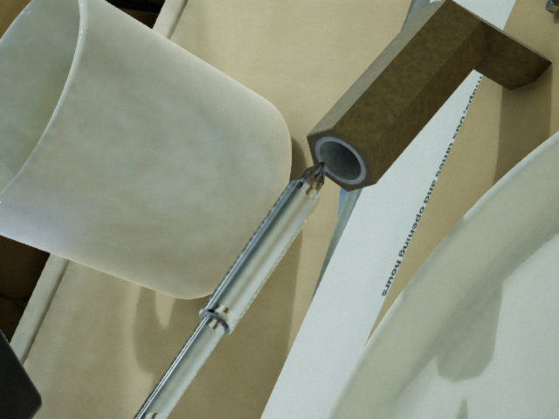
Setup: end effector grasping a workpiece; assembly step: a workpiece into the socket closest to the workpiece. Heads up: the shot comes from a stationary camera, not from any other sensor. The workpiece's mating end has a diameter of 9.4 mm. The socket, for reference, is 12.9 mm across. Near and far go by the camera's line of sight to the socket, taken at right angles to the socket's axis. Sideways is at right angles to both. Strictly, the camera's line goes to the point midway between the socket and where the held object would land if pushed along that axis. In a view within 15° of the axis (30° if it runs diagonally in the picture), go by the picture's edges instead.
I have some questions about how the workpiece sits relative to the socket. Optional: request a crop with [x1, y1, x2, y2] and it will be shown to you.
[210, 100, 400, 290]
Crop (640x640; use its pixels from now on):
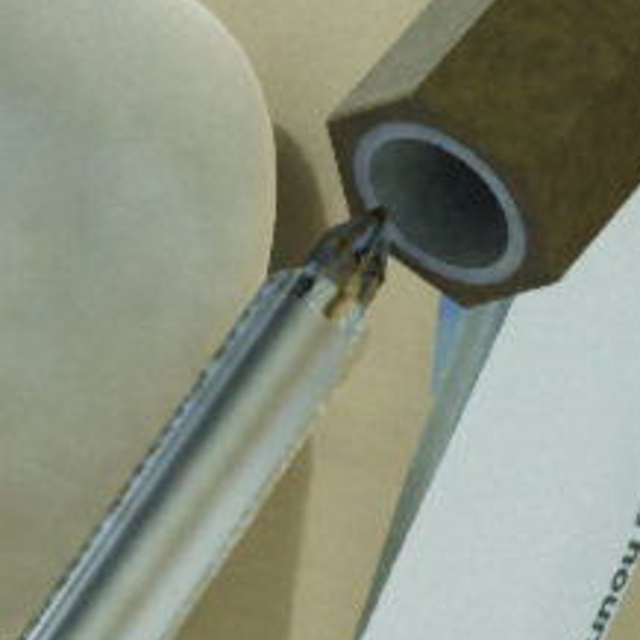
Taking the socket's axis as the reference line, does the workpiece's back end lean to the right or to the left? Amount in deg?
Right, 6 deg
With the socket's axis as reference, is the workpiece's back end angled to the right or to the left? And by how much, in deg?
Right, 6 deg
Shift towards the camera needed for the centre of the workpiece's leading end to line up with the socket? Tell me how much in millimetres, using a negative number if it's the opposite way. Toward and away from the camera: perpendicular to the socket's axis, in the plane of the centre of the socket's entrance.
-3
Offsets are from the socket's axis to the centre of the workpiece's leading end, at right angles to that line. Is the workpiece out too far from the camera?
No
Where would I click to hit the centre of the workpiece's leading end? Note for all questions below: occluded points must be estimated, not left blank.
(385, 211)
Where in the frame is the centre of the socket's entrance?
(438, 203)
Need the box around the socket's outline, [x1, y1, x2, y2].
[369, 137, 508, 269]
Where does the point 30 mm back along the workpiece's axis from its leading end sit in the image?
(200, 484)
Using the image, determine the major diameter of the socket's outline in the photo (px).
166 px
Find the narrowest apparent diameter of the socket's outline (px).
96 px
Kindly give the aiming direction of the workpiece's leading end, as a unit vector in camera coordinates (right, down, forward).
[0.47, -0.69, 0.55]
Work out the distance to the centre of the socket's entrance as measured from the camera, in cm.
54.7 cm
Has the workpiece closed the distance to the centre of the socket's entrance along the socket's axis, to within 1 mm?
No
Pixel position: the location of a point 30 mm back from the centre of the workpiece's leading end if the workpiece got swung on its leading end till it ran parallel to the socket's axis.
(168, 458)
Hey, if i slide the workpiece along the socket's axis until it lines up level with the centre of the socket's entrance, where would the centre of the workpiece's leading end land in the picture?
(425, 166)
